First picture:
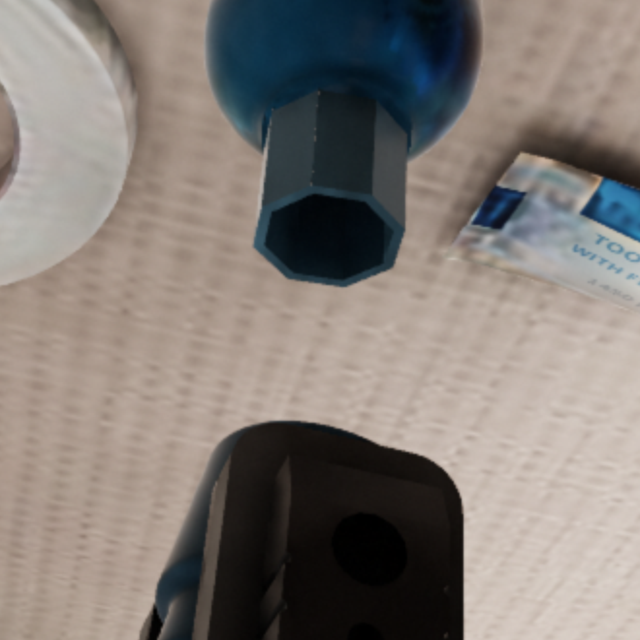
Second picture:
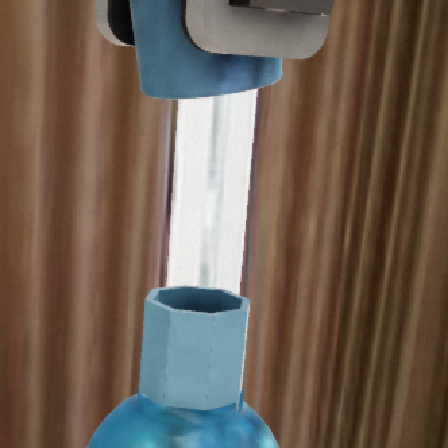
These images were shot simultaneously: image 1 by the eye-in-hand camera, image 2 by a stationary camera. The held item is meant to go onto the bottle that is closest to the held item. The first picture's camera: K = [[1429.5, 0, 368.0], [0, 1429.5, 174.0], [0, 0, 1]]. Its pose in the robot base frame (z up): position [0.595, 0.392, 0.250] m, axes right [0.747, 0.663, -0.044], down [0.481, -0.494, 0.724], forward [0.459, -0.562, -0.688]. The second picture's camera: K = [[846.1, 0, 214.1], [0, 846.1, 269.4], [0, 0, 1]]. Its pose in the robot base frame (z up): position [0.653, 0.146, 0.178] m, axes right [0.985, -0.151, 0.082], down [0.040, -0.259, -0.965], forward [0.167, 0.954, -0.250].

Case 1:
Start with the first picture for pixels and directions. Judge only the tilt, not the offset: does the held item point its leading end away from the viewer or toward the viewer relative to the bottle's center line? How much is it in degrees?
Away, 3.9 deg
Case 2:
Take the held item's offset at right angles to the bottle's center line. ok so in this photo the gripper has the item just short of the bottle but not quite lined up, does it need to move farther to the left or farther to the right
farther to the left
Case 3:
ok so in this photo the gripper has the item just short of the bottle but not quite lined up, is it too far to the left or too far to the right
too far to the right
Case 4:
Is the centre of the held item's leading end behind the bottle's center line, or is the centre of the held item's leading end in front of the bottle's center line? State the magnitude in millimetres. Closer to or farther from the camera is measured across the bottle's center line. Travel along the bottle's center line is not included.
In front, 2.2 mm
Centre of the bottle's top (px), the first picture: [327, 238]
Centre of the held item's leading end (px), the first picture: [321, 490]
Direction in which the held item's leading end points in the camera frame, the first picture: [0.24, -0.65, 0.73]
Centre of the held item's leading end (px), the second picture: [212, 86]
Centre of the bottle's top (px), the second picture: [198, 298]
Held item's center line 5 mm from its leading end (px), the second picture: [208, 55]
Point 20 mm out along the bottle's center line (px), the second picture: [207, 185]
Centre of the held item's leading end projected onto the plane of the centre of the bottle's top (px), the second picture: [195, 294]
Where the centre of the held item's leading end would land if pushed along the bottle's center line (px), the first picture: [341, 228]
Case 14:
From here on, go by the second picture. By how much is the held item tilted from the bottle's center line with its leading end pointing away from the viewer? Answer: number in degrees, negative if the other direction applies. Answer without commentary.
5.8
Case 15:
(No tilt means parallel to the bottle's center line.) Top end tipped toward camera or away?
toward
